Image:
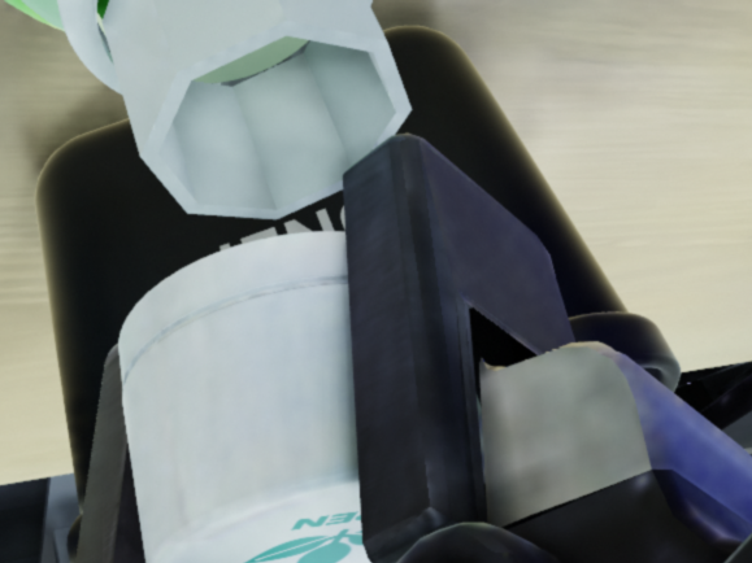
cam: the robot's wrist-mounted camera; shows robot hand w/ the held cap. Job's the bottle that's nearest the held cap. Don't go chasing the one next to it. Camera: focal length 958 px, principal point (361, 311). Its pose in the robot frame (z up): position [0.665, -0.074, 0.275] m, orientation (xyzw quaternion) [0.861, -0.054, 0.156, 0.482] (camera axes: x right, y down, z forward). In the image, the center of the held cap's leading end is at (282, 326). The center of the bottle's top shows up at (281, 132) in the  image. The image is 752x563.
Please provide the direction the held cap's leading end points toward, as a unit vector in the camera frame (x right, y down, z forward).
[-0.23, -0.84, 0.48]

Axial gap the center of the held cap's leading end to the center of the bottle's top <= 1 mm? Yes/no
no

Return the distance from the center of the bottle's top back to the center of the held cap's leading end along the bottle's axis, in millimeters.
12 mm

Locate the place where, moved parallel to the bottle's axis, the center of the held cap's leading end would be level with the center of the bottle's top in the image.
(247, 222)

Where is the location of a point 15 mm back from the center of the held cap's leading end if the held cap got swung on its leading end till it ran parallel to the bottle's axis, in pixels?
(333, 474)

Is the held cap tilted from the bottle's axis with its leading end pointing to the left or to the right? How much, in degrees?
right, 5.2 deg

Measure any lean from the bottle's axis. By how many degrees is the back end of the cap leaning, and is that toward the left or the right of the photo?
5.2°, toward the left.

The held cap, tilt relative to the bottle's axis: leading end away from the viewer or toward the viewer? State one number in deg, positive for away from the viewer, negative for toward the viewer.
-0.5

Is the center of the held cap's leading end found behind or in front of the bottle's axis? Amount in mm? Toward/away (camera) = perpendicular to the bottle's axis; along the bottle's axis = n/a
behind, 11 mm

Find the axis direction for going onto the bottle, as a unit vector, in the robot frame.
[0.00, 0.00, -1.00]

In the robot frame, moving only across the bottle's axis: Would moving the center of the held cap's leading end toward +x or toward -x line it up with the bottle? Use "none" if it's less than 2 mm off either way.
+x
